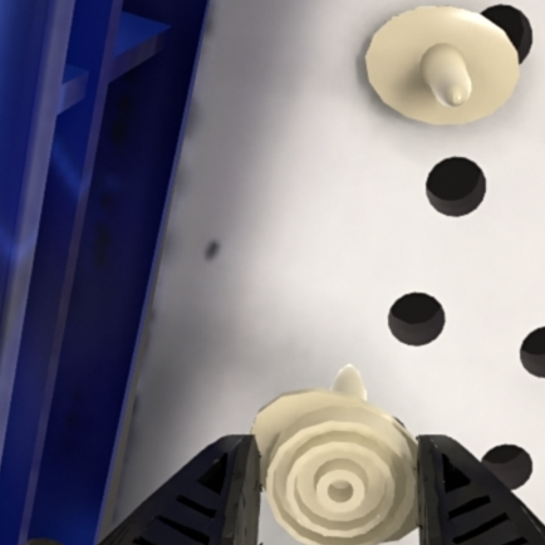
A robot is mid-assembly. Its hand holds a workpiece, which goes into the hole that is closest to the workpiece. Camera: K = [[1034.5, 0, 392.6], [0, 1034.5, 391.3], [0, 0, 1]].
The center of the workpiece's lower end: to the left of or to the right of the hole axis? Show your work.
Leading end at x=349, y=363, hole at x=416, y=319
Gap along the axis ≈ 32.0 mm
Pushed straight in, it lands at x=353, y=291
Its miss has a component of 62.1 px to the left
Scale that way ≈ 5.7 px/mm
Offset = 62.1 / 5.7 = 10.9 mm
Final answer: Left
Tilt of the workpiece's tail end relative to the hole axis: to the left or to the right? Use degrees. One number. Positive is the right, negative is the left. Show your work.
Leading end at x=349, y=363
30 mm back along its center line: x=343, y=456
If it were straight, that would be at x=344, y=461
The difference has a component of 1.4 px to the left
At about 8.35 px/mm, that's 1.4 / 8.35 = 0.2 mm
Its tail end leans asin(0.2 / 30) = 0° that way
Final answer: 0
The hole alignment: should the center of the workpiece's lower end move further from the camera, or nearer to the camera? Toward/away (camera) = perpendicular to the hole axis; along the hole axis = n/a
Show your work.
Leading end at x=349, y=363, hole at x=416, y=319
Gap along the axis ≈ 32.0 mm
Pushed straight in, it lands at x=353, y=291
Its miss has a component of 29.6 px nearer to the camera
Scale that way ≈ 5.38 px/mm
Offset = 29.6 / 5.38 = 5.5 mm
Final answer: Further
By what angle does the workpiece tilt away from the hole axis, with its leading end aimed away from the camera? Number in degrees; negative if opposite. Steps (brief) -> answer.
If it were straight, the workpiece would be seen about 23° from end-on
It's seen about 22° from end-on
Its tail end leans 23 - 22 = 1° nearer to the camera, so its leading end points further from the camera
Final answer: 1
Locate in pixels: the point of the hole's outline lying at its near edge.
x=416, y=291
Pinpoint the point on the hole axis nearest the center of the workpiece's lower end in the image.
x=424, y=395
